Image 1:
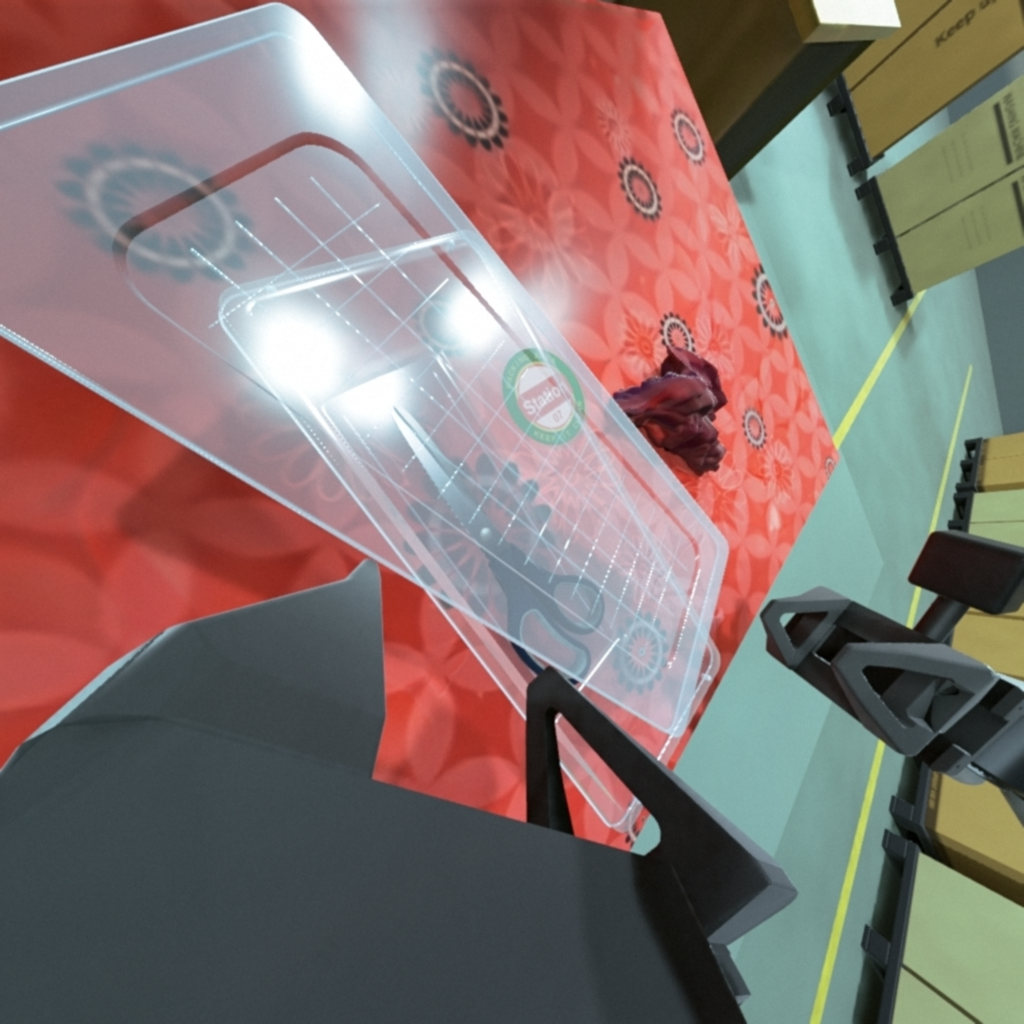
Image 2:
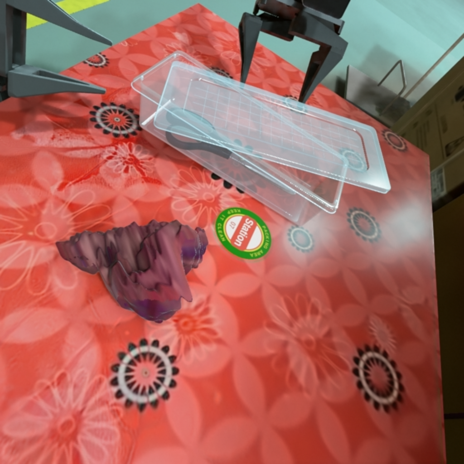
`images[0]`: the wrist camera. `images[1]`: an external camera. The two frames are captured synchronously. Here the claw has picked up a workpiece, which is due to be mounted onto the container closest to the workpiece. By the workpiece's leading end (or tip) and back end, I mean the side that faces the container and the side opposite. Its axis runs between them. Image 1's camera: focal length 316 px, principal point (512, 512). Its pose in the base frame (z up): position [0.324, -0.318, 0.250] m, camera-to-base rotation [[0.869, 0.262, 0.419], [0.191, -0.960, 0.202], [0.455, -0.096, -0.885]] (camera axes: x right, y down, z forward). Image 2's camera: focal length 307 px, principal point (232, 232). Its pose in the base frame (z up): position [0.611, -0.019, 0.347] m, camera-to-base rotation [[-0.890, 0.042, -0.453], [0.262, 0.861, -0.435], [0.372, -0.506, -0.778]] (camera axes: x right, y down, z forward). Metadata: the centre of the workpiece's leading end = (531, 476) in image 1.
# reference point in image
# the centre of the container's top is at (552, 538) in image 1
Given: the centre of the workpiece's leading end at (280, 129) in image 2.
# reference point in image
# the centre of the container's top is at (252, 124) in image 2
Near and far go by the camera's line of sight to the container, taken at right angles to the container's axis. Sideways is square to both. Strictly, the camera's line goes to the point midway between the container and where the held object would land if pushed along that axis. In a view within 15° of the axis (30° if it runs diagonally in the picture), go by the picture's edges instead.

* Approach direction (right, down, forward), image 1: [-0.46, 0.10, 0.89]
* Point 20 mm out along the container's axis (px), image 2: (259, 111)
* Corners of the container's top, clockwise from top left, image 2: (129, 80), (178, 48), (350, 159), (337, 212)
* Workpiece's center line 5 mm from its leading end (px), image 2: (281, 126)
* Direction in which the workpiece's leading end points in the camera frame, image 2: [-0.29, 0.49, 0.82]
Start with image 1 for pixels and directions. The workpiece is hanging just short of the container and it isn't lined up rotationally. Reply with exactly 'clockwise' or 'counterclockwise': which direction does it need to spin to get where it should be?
clockwise
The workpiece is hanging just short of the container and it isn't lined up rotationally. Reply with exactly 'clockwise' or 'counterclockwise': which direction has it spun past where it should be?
counterclockwise
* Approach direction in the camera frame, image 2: [-0.37, 0.51, 0.78]
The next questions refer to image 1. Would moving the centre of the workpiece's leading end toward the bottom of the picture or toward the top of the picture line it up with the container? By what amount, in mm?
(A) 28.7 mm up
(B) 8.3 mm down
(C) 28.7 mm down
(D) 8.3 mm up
C
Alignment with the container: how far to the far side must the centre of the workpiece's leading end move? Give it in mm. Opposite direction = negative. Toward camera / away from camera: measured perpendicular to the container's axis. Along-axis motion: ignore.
14.3
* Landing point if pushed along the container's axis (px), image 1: (514, 482)
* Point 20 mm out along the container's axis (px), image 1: (579, 537)
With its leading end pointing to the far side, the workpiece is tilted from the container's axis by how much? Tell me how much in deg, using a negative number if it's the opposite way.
-5
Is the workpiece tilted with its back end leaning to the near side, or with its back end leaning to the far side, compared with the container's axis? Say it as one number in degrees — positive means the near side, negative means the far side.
-5
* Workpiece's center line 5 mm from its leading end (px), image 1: (538, 474)
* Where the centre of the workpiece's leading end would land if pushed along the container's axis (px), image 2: (274, 138)
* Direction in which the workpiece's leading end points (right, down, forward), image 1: [-0.53, 0.08, 0.84]
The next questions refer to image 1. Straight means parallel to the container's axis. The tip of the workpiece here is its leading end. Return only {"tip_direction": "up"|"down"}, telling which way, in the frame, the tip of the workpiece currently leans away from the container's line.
{"tip_direction": "up"}
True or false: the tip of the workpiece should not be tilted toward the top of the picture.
True
